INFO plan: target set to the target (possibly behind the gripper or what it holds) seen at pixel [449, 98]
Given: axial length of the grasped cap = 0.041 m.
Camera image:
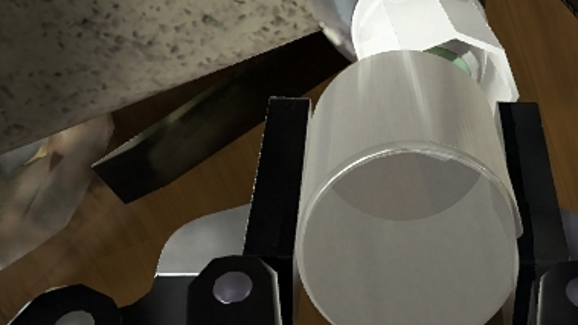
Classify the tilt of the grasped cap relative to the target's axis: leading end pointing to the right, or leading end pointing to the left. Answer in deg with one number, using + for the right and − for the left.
5
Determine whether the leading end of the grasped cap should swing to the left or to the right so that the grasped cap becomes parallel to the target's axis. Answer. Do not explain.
left
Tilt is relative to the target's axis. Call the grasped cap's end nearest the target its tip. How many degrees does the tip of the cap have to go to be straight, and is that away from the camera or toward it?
10°, toward the camera
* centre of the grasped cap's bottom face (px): (403, 139)
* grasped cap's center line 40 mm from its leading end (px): (409, 248)
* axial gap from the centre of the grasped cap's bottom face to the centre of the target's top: 13.7 mm
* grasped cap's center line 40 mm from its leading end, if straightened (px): (447, 279)
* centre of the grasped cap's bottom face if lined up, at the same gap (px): (465, 132)
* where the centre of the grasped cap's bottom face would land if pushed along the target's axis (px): (392, 104)
